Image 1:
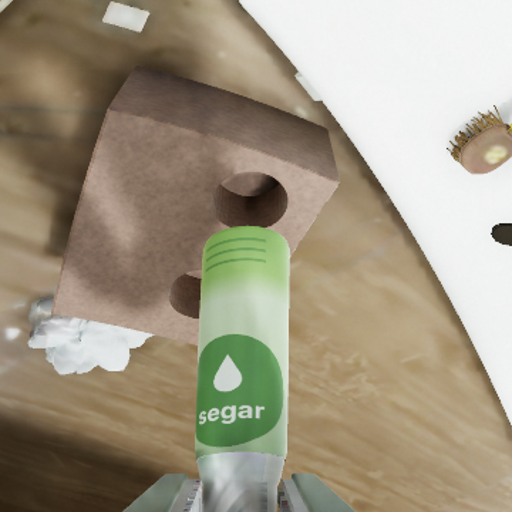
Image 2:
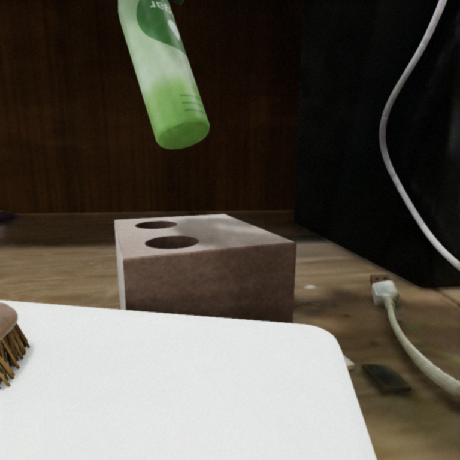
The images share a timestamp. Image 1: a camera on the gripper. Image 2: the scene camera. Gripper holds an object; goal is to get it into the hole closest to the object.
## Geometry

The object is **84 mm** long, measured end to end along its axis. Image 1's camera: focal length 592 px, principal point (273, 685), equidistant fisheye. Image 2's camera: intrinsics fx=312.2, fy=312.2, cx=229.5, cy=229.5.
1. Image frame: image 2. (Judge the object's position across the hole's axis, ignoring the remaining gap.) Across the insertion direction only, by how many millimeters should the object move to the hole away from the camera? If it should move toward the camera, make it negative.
+7.0 mm
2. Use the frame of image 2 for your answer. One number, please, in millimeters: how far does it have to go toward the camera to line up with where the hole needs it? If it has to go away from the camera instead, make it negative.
-7.0 mm
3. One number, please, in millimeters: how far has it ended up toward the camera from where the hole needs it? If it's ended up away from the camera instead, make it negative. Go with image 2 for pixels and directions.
+7.0 mm
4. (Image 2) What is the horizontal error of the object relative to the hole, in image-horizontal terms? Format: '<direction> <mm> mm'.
right 5.4 mm
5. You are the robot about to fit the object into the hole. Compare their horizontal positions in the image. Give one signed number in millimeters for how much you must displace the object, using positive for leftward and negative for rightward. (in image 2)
+5.4 mm
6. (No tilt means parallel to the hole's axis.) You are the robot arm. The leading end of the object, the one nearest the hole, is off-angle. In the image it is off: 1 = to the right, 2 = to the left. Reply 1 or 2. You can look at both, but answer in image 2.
1
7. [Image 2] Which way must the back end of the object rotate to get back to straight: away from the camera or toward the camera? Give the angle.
Toward the camera, 21°
